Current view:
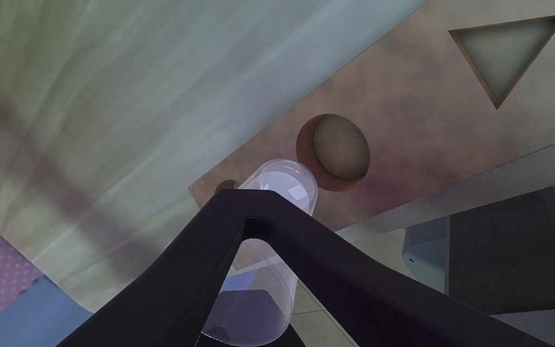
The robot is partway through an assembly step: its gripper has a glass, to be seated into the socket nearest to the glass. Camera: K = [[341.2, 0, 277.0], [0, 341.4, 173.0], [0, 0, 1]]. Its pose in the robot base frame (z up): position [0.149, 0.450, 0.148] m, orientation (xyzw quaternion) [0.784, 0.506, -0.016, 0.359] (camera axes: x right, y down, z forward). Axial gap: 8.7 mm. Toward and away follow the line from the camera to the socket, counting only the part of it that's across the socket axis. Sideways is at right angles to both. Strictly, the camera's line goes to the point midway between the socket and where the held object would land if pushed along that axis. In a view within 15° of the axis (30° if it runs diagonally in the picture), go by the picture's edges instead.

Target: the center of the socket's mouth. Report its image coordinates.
[330, 154]

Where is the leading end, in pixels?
[286, 186]

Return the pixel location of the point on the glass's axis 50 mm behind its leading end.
[230, 280]

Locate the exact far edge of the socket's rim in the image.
[302, 171]

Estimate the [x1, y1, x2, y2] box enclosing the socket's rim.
[295, 113, 369, 191]

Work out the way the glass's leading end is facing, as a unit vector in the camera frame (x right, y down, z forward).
[0.29, -0.41, 0.86]

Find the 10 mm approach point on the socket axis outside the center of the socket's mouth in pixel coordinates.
[317, 161]

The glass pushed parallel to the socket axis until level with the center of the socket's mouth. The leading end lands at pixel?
[298, 179]

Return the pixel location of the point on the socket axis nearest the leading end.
[319, 160]

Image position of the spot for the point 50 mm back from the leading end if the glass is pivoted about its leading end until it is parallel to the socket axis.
[181, 253]

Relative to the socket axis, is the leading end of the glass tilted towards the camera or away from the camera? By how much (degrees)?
Away, 10 deg

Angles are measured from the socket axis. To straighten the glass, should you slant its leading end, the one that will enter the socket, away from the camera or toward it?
toward

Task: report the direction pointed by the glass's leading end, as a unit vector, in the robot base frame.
[0.10, -0.18, -0.98]

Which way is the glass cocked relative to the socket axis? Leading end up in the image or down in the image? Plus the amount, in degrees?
Up, 13 deg

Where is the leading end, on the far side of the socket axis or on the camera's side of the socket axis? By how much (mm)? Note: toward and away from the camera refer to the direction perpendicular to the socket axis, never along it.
Far side, 17.6 mm

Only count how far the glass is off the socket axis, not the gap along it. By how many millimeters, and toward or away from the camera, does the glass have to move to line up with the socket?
17.6 mm toward the camera.

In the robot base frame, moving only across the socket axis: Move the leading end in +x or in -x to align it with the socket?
-x

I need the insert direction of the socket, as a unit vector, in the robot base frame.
[0.29, 0.05, -0.96]

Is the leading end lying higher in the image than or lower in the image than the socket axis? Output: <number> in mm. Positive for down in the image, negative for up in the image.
1.6

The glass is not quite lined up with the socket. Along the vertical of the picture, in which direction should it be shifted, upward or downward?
Upward
